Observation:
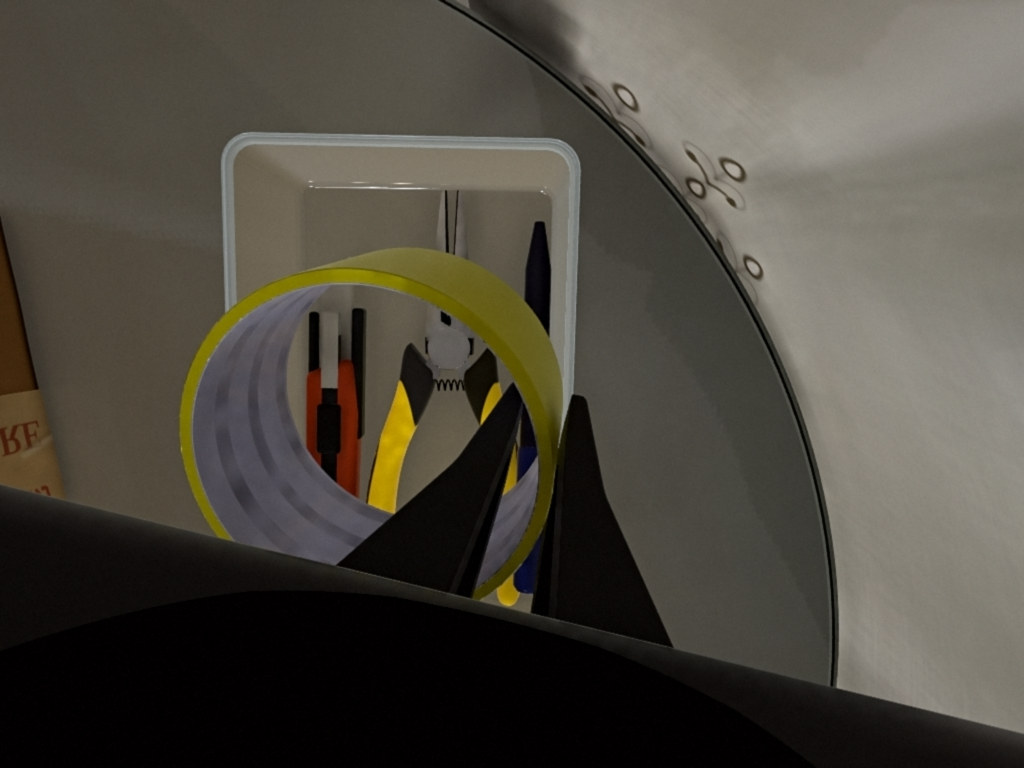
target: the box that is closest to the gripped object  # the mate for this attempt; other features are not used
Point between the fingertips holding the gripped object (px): (546, 403)
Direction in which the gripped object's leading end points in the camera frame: [0.12, -0.29, 0.95]
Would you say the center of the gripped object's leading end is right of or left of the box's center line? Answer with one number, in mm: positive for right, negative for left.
7.1
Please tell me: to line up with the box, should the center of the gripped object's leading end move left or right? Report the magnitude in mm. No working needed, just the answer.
7.1 mm left
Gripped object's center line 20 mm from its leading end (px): (395, 421)
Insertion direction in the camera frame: [0.01, -0.11, 0.99]
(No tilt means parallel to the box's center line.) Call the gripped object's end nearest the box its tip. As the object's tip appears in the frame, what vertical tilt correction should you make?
Tip tilted down
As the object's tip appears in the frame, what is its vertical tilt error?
Tip tilted up
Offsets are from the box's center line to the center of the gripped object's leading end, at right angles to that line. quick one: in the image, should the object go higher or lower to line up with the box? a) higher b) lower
b
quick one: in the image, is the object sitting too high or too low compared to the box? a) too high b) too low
a
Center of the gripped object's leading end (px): (416, 397)
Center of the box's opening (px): (398, 424)
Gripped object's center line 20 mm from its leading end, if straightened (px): (403, 407)
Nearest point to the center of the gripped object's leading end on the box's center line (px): (392, 430)
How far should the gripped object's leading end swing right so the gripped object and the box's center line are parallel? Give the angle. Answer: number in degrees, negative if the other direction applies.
-6
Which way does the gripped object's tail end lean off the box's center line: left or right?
Left
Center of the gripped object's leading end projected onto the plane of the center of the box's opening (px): (421, 392)
